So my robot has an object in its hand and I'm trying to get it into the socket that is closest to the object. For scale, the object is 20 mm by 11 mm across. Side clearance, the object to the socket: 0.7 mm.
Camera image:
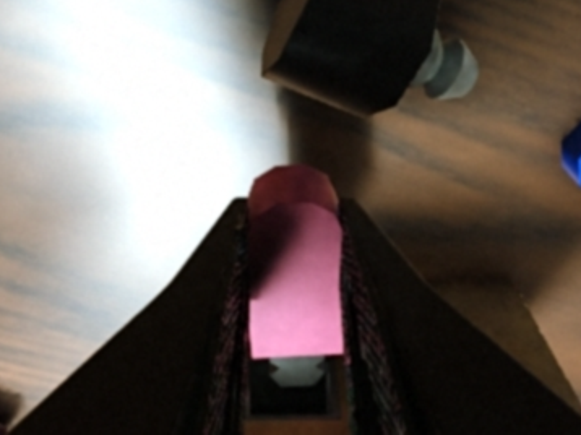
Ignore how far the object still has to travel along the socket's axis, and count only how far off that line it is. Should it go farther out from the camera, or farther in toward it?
Farther out from the camera, 1.9 mm.
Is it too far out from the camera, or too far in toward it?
Too far in toward the camera, 1.9 mm.
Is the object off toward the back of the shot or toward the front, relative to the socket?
Toward the front
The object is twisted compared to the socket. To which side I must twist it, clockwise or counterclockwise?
Clockwise
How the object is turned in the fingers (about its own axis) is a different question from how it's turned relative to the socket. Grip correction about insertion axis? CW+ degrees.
+3°
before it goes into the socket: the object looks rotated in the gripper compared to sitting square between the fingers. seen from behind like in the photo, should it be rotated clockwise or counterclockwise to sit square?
clockwise
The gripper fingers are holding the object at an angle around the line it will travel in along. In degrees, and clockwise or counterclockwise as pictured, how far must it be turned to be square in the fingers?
3 degrees, clockwise
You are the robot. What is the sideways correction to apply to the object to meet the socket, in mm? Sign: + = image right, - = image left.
-2.3 mm
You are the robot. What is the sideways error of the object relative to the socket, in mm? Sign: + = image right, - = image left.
+2.3 mm
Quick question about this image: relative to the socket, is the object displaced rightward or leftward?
It's displaced rightward.
